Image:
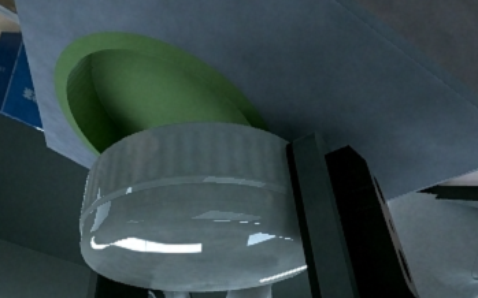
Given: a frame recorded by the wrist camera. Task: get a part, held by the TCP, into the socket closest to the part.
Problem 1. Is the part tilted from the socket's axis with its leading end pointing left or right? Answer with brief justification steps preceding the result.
Leading end at [199, 197]
20 mm back along its center line: [200, 255]
If it were straight, that would be at [174, 251]
The difference has a component of 23.8 px right
At about 3.3 px/mm, that's 23.8 / 3.3 = 7.2 mm
Its tail end leans asin(7.2 / 20) = 21° that way, so its leading end points left
Final answer: left
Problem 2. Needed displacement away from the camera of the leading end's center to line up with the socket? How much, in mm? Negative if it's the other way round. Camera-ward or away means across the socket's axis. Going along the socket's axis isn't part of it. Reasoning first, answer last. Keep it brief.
Leading end at [199, 197], socket at [162, 148]
Gap along the axis ≈ 14.6 mm
Pushed straight in, it lands at [214, 163]
Its miss has a component of 10.3 px closer to the camera
Scale that way ≈ 1.57 px/mm
Offset = 10.3 / 1.57 = 6.6 mm
Final answer: +6.6
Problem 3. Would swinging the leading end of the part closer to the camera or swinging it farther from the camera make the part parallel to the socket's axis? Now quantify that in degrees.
8 deg closer
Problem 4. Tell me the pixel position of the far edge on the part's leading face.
[175, 236]
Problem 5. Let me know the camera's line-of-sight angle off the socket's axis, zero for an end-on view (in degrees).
58
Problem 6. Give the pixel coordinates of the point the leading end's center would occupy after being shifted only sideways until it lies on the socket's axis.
[144, 180]
